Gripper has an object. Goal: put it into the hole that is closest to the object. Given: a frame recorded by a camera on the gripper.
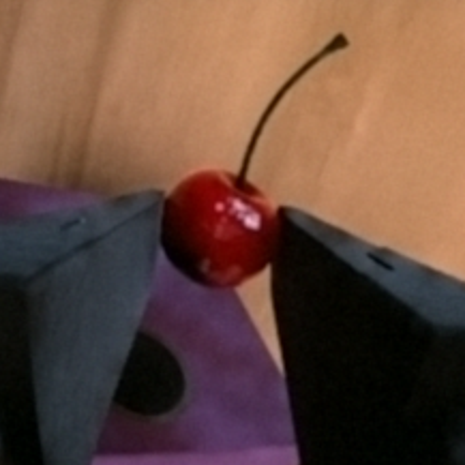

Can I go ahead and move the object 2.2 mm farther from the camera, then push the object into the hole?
No. Swing the object's tail end 8 degrees closer to the camera, pivoting on its leading end. Then make that move, and slide it straight in.
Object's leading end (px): [194, 272]
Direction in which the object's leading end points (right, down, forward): [-0.47, 0.81, 0.35]
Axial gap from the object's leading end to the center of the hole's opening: 31.7 mm
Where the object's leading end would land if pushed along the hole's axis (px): [134, 375]
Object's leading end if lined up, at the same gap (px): [197, 267]
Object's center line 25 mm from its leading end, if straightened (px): [254, 170]
